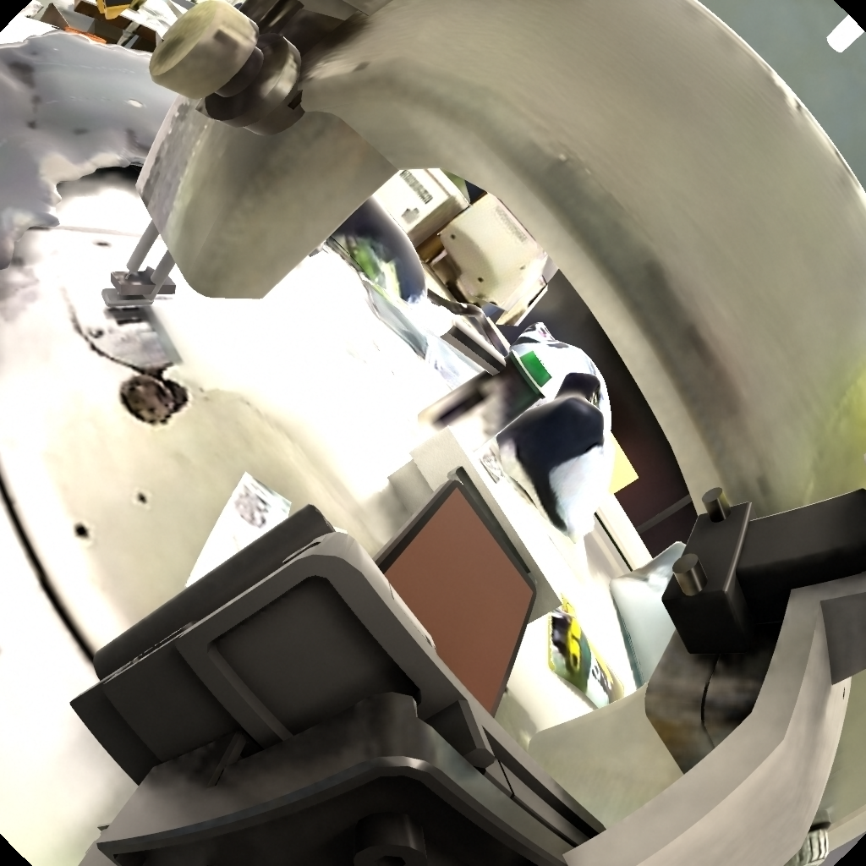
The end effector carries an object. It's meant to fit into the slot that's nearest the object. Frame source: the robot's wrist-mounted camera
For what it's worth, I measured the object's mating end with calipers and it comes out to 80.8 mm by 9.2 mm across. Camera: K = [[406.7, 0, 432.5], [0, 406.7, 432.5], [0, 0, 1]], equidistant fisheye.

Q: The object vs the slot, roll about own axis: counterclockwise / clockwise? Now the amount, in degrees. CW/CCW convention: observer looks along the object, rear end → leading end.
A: Clockwise, 1°
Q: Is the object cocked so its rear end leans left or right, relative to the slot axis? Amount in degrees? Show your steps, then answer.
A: Leading end at [494, 537]
50 mm back along its center line: [462, 597]
If it were straight, that would be at [486, 564]
The difference has a component of 24.3 px left
At about 2.38 px/mm, that's 24.3 / 2.38 = 10.2 mm
Its rear end leans asin(10.2 / 50) = 12° that way, so its leading end points right
Final answer: Left, 12°
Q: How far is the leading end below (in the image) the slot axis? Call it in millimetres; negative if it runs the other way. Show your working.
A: Leading end at [494, 537], slot at [492, 530]
Gap along the axis ≈ 13.8 mm
Pushed straight in, it lands at [495, 532]
Its miss has a component of 1.8 px down in the image
Scale that way ≈ 1.73 px/mm
Offset = 1.8 / 1.73 = 1.0 mm
Final answer: 1.0
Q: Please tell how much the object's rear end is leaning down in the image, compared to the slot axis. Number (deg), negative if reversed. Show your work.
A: Leading end at [494, 537]
50 mm back along its center line: [462, 597]
If it were straight, that would be at [486, 564]
The difference has a component of 37.0 px down in the image
At about 2.22 px/mm, that's 37.0 / 2.22 = 16.7 mm
Its rear end leans asin(16.7 / 50) = 20° that way, so its leading end points up in the image
Final answer: 20
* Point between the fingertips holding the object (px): [401, 701]
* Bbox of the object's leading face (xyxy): [447, 478, 537, 590]
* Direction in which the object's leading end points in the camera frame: [0.39, -0.31, 0.87]
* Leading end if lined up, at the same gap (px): [491, 535]
